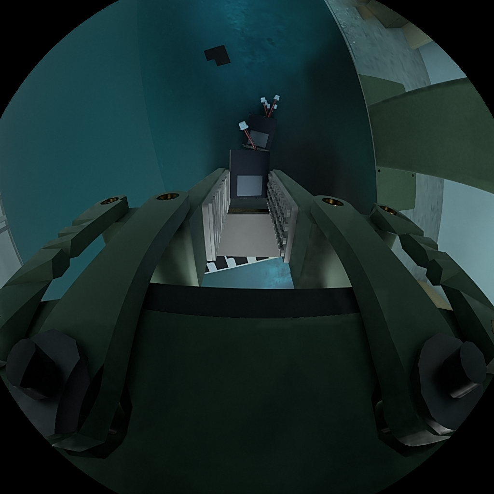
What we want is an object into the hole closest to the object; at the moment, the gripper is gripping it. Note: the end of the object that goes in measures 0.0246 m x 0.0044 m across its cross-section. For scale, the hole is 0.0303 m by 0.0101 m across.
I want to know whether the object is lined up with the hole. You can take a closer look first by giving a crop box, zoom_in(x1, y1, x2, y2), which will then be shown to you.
zoom_in(190, 70, 350, 230)
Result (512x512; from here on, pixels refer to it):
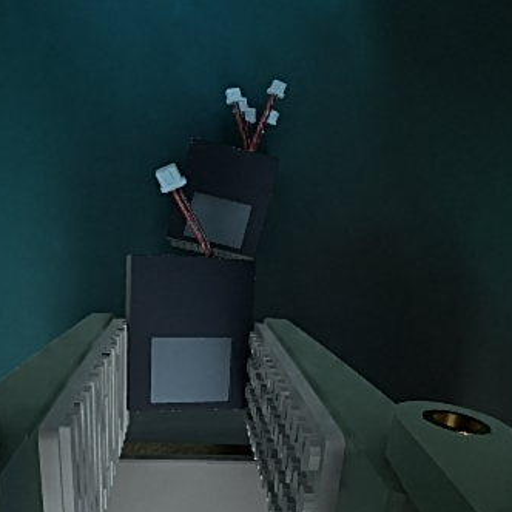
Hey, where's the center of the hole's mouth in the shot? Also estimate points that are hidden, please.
[188, 448]
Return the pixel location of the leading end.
[186, 408]
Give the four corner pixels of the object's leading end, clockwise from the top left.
[124, 408], [239, 405], [248, 409], [129, 412]
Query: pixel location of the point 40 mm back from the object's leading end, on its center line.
[193, 209]
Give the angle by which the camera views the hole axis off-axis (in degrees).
76°
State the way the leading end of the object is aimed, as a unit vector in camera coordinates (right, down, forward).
[-0.03, 0.90, 0.44]
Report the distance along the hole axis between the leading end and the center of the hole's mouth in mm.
10.3 mm
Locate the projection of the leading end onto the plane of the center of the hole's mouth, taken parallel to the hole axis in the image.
[186, 457]
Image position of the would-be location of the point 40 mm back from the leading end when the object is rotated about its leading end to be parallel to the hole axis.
[189, 209]
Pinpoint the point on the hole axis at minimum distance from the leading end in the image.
[189, 402]
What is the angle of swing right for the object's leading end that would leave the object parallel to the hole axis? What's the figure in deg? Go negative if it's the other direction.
1
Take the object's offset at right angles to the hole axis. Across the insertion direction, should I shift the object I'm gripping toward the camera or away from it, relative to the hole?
I should shift it away from the camera.
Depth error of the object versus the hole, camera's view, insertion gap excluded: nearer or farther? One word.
nearer
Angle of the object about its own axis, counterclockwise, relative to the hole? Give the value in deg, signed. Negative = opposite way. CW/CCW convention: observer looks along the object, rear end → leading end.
17
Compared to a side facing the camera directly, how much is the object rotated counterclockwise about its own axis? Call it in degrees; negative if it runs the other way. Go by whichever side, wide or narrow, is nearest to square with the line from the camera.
17
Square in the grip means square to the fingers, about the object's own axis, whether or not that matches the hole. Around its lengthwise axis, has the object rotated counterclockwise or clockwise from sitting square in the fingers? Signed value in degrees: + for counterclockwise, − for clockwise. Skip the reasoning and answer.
17
